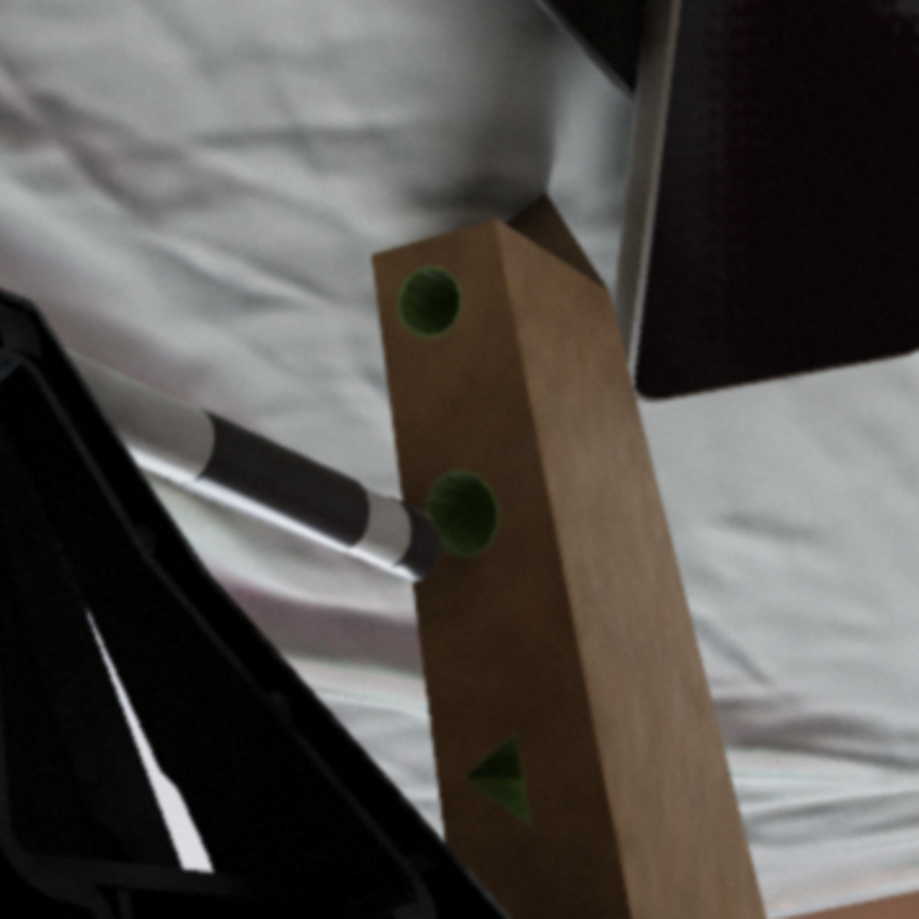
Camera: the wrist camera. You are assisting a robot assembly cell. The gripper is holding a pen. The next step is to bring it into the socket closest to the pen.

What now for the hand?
Tilt the pen's back end 6 degrees toward the bottom of the picture and 9 degrees toward the viewer, pivoting on its leading end. Shift the pen 6.3 mm toward the top of the picture. Then push it straight in.
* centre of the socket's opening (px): (461, 512)
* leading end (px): (417, 546)
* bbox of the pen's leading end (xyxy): [389, 511, 445, 583]
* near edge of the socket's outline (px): (496, 522)
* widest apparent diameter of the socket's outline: 81 px
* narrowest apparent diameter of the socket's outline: 66 px
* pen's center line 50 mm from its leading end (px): (171, 438)
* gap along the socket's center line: 11.4 mm
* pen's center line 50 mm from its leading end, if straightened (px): (204, 491)
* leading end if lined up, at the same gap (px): (424, 501)
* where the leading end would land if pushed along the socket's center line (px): (455, 556)
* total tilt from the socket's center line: 10 degrees
